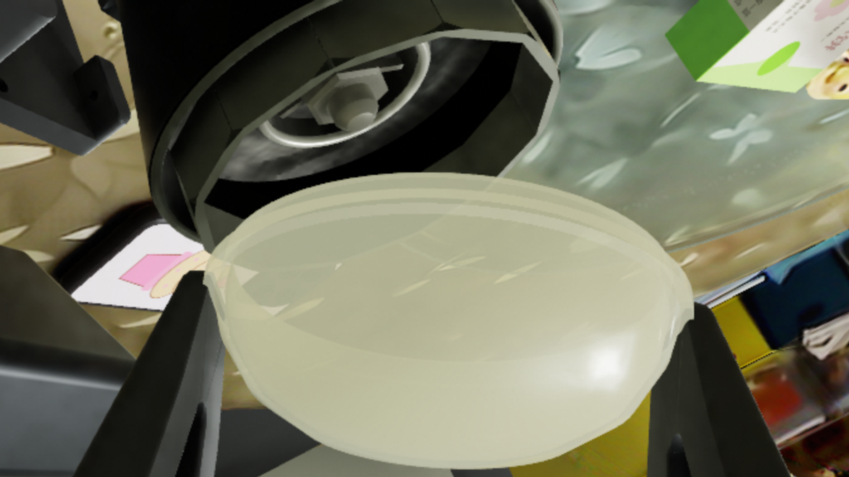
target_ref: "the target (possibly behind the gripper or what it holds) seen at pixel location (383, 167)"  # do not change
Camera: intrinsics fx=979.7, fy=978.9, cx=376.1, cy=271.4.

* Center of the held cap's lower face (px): [444, 287]
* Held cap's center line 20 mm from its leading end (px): [436, 445]
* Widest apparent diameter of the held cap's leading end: 450 px
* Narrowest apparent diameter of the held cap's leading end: 191 px
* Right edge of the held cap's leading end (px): [674, 277]
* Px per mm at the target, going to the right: 7.7
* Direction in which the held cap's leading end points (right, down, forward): [0.08, -0.90, 0.43]
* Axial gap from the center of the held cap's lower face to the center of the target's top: 0.0187 m
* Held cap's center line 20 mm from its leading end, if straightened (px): [516, 433]
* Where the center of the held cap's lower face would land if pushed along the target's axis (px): [384, 165]
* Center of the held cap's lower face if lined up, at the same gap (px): [442, 288]
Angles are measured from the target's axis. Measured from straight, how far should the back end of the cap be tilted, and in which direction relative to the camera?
8°, away from the camera
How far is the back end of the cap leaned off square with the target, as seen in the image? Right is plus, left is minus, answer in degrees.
-26°
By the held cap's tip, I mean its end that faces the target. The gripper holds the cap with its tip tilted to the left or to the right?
The tip is tilted to the right.
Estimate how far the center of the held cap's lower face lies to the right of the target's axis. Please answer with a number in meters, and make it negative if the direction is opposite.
0.0003
